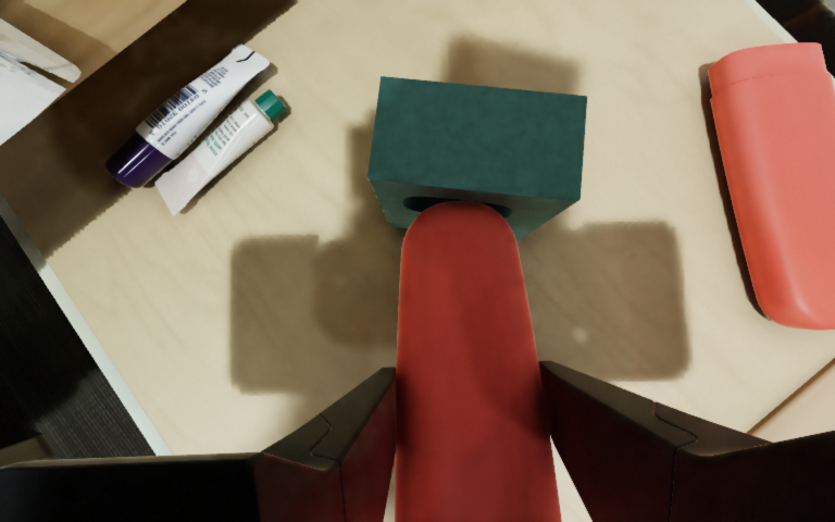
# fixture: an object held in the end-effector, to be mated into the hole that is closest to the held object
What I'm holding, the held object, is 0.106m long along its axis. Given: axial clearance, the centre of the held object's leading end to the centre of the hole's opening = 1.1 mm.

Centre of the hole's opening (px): (456, 208)
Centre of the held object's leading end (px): (455, 206)
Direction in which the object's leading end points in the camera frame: [-0.04, -0.97, 0.23]
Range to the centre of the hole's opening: 12.4 cm
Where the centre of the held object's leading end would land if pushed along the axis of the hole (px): (455, 202)
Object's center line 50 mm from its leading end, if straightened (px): (438, 369)

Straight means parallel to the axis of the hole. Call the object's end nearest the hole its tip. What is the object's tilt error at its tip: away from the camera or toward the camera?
The tip is off by 7° away from the camera.

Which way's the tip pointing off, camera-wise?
Away from the camera.

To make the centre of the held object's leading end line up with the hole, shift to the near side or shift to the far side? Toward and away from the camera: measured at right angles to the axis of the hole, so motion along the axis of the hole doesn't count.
Far side

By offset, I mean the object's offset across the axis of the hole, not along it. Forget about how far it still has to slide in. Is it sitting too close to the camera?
Yes

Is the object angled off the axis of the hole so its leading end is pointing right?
No
